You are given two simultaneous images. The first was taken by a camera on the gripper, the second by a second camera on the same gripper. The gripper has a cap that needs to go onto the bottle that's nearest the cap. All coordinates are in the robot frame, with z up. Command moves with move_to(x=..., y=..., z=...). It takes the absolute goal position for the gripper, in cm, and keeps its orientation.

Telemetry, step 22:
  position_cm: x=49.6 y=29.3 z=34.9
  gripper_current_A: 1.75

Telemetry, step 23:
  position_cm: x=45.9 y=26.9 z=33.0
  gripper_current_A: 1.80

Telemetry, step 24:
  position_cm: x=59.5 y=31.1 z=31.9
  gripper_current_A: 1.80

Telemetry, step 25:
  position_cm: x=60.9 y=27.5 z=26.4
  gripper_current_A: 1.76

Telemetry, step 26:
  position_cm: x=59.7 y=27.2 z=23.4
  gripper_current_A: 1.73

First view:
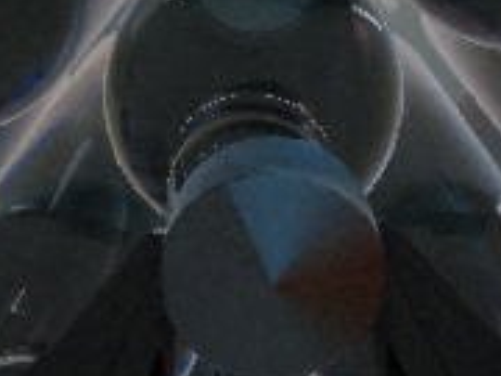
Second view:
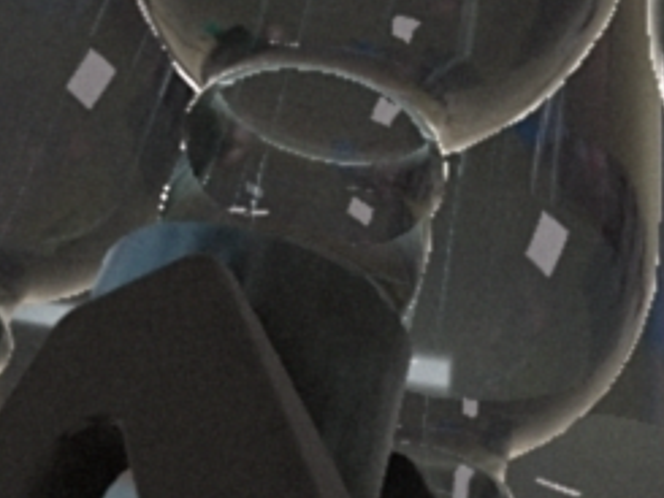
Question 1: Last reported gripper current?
1.73 A
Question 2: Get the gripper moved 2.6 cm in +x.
move_to(x=62.3, y=27.2, z=23.4)
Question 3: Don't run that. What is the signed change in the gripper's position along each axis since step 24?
x=0.2 y=-3.9 z=-8.5
